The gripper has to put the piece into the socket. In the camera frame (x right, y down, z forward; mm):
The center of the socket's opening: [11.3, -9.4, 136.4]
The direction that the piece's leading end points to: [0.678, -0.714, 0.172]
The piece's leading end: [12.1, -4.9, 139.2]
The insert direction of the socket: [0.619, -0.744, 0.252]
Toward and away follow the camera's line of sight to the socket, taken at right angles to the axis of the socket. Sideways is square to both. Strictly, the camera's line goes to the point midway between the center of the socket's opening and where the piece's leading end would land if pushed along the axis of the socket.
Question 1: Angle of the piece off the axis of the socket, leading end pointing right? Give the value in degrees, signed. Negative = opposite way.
+3.9

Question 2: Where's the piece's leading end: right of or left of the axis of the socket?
right

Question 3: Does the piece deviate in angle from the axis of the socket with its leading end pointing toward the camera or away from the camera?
toward

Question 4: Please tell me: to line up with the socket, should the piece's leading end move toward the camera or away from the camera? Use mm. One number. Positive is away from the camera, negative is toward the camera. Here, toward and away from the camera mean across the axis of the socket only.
-4
